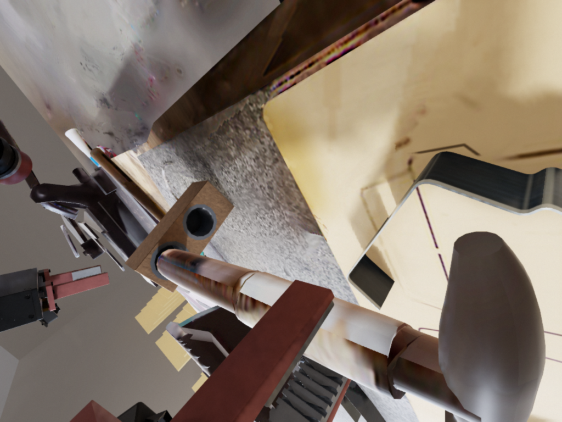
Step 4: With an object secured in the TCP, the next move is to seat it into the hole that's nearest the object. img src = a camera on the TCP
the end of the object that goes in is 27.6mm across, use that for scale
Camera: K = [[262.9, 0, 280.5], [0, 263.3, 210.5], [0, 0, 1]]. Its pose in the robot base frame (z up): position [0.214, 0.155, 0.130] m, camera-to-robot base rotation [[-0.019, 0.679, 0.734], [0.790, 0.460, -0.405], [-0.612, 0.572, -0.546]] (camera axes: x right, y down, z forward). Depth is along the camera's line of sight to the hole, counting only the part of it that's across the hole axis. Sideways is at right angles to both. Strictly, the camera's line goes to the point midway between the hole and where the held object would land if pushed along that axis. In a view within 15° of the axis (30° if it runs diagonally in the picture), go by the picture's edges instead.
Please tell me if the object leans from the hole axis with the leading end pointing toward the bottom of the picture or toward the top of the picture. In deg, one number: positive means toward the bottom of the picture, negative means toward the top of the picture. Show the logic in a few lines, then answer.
Leading end at (170,262)
50 mm back along its center line: (194,272)
If it were straight, that would be at (194,272)
The difference has a component of 0.5 px toward the top of the picture
At about 1.35 px/mm, that's 0.5 / 1.35 = 0.4 mm
Its tail end leans asin(0.4 / 50) = 0° that way
Answer: 0
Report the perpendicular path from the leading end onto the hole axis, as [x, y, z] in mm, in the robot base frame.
[-0.8, -0.5, -1.3]
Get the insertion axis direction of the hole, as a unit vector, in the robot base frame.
[0.54, -0.84, 0.00]
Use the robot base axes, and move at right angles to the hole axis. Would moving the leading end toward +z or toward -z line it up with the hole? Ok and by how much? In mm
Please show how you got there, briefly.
Move toward the bottom of the picture ≈ -1.6 mm, along [0.36, 0.23, 0.91]
Move further from the camera ≈ -0.3 mm, along [0.76, 0.49, -0.42]
z: -1.6 × 0.91 + -0.3 × -0.42 = -1.3 mm
Answer: 1.3 mm -z
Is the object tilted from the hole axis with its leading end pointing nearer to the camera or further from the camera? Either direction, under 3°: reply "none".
none
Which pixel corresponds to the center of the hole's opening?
(171,260)
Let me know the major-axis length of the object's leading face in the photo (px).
30
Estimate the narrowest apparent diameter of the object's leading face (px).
26
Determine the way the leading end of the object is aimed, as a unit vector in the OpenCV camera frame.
[-0.67, -0.01, 0.74]
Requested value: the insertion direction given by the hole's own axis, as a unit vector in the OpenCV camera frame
[-0.67, -0.02, 0.74]
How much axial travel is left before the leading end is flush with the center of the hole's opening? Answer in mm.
0.8 mm
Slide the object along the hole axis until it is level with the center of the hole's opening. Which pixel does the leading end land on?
(170,262)
